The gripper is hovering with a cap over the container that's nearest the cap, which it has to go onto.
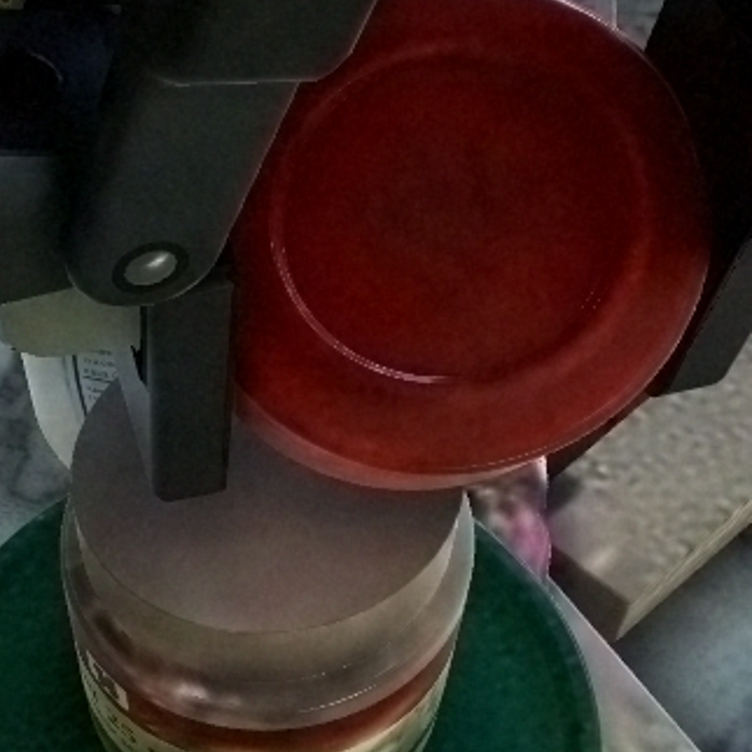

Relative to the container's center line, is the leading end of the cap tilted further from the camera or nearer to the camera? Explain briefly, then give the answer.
Leading end at (412, 262)
10 mm back along its center line: (437, 226)
If it were straight, that would be at (422, 185)
The difference has a component of 33.7 px nearer to the camera
At about 8.59 px/mm, that's 33.7 / 8.59 = 3.9 mm
Its back end leans asin(3.9 / 10) = 23° that way, so its leading end points further from the camera
So: Further

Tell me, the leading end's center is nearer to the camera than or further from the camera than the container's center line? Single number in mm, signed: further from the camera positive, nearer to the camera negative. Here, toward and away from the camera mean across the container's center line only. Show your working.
Leading end at (412, 262), container at (262, 465)
Gap along the axis ≈ 17.9 mm
Pushed straight on, it lands at (396, 378)
Its miss has a component of 91.7 px further from the camera
Scale that way ≈ 7.92 px/mm
Offset = 91.7 / 7.92 = 11.6 mm
So: 11.6

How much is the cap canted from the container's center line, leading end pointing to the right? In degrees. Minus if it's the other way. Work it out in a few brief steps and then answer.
Leading end at (412, 262)
10 mm back along its center line: (437, 226)
If it were straight, that would be at (422, 185)
The difference has a component of 17.3 px to the right
At about 11.98 px/mm, that's 17.3 / 11.98 = 1.4 mm
Its back end leans asin(1.4 / 10) = 8° that way, so its leading end points to the left
So: -8

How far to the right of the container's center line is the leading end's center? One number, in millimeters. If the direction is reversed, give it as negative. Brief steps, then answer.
Leading end at (412, 262), container at (262, 465)
Gap along the axis ≈ 17.9 mm
Pushed straight on, it lands at (396, 378)
Its miss has a component of 126.8 px to the right
Scale that way ≈ 10.06 px/mm
Offset = 126.8 / 10.06 = 12.6 mm
So: 12.6

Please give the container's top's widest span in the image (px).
399 px

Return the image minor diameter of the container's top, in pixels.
318 px

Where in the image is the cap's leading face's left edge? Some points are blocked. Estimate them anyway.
(176, 249)

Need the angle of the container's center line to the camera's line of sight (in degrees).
34 degrees
